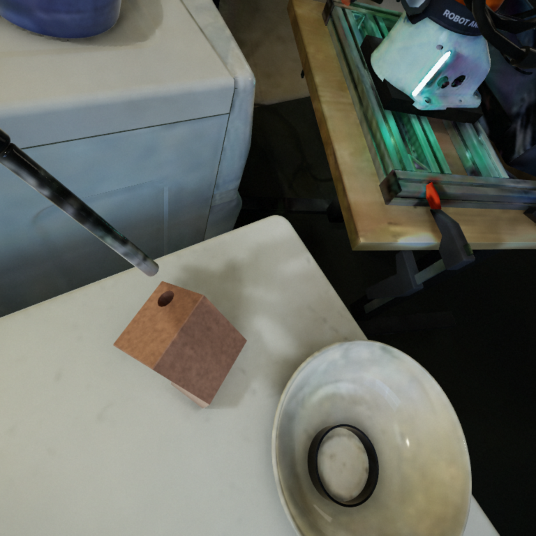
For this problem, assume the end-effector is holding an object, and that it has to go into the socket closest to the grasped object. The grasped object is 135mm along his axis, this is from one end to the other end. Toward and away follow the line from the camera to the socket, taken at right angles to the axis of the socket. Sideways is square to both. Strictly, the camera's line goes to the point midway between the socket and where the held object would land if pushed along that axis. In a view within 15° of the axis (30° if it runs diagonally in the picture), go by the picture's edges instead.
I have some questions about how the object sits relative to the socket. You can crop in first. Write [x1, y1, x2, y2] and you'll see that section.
[80, 220, 200, 340]
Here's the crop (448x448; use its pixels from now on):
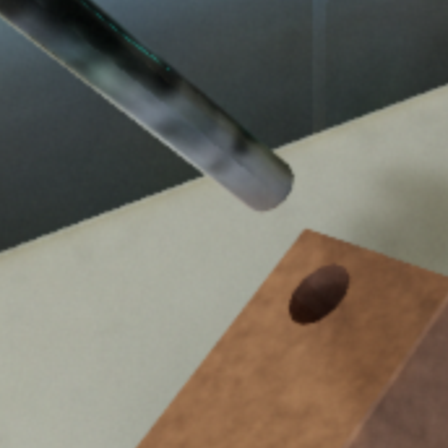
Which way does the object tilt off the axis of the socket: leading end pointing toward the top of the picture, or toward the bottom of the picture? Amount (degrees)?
Up, 4 degrees
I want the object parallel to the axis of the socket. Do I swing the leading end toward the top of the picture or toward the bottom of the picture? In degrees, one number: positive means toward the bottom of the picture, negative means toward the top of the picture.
4
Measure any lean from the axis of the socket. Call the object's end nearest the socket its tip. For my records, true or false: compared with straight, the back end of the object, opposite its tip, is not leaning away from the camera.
True
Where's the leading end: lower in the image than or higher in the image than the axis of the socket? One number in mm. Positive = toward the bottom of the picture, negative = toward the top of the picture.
-6.6
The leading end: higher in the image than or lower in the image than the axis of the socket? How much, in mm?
Higher, 6.6 mm
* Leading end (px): (275, 191)
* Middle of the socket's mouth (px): (319, 293)
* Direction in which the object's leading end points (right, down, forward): [0.39, 0.53, 0.75]
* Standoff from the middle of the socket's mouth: 17.8 mm
